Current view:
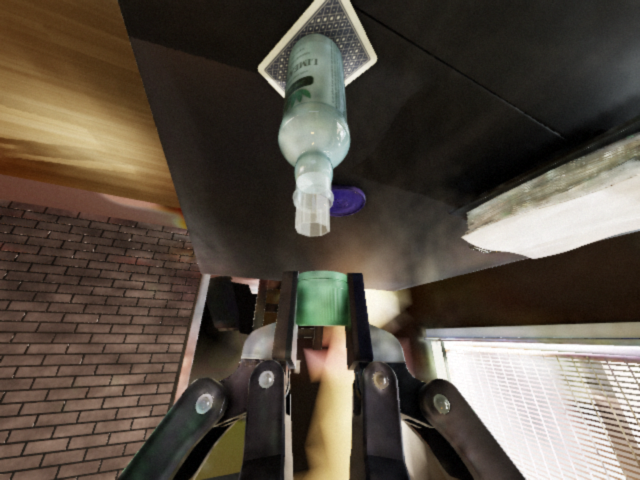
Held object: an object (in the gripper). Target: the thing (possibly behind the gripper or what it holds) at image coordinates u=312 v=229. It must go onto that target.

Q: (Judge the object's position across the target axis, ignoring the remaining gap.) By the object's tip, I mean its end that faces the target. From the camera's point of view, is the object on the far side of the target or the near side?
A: The near side

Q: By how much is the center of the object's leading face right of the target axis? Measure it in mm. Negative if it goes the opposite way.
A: 5.3

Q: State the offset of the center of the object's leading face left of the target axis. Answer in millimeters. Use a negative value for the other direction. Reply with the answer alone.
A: -5.3
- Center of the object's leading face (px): (322, 276)
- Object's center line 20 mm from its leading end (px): (321, 319)
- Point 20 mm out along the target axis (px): (312, 262)
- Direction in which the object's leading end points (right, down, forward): [0.01, -0.92, 0.39]

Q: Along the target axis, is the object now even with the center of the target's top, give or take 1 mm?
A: No
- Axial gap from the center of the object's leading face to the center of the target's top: 29.5 mm
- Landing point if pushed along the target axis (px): (322, 224)
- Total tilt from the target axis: 1°
